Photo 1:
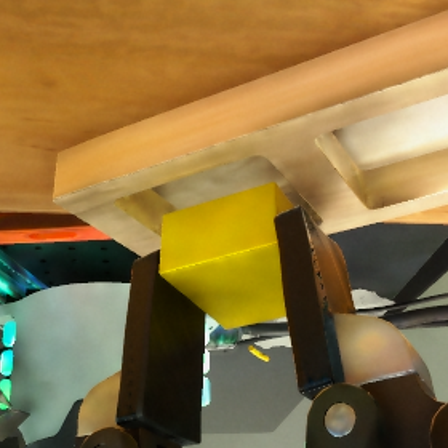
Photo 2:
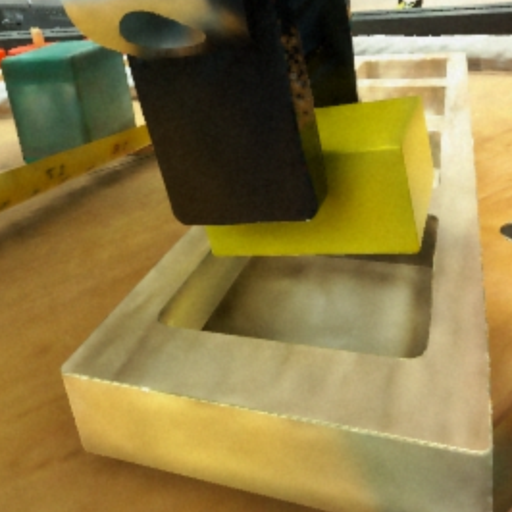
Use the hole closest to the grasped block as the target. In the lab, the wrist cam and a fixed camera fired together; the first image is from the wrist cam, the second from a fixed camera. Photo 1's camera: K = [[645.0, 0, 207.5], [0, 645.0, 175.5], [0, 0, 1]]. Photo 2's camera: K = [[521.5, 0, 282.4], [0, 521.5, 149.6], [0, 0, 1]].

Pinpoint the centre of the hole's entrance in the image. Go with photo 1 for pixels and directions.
(221, 211)
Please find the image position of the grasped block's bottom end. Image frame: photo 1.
(247, 232)
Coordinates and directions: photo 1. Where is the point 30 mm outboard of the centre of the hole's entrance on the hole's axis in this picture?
(227, 333)
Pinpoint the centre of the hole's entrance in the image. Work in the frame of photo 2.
(313, 262)
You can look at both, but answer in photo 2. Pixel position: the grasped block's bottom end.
(331, 215)
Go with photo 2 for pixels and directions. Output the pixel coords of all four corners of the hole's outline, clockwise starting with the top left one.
(248, 203), (439, 215), (426, 365), (150, 323)
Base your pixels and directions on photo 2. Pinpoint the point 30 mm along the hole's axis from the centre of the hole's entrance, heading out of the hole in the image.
(299, 85)
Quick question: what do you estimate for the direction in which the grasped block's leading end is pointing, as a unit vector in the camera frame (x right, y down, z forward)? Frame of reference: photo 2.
[0.20, 0.94, 0.27]
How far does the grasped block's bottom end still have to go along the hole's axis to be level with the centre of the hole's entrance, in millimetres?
6.1 mm
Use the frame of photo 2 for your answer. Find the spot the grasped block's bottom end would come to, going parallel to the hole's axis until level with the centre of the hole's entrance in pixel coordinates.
(333, 246)
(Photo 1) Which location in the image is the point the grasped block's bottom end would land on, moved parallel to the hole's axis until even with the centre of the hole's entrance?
(246, 209)
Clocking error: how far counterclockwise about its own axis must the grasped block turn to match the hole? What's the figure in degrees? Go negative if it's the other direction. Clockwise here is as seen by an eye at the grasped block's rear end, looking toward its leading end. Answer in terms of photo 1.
1.1
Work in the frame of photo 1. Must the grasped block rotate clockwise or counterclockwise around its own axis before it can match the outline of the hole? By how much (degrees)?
counterclockwise, 1.1 deg
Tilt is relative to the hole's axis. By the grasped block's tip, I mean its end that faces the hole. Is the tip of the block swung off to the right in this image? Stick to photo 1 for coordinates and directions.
Yes.
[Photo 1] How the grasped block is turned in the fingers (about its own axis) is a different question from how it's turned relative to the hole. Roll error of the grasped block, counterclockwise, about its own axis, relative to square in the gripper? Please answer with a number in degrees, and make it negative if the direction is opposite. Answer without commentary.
-1.5
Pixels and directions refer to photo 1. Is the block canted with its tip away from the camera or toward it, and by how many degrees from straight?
Tip away from the camera, 7.6°
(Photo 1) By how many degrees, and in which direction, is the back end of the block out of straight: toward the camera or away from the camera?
7.6°, toward the camera
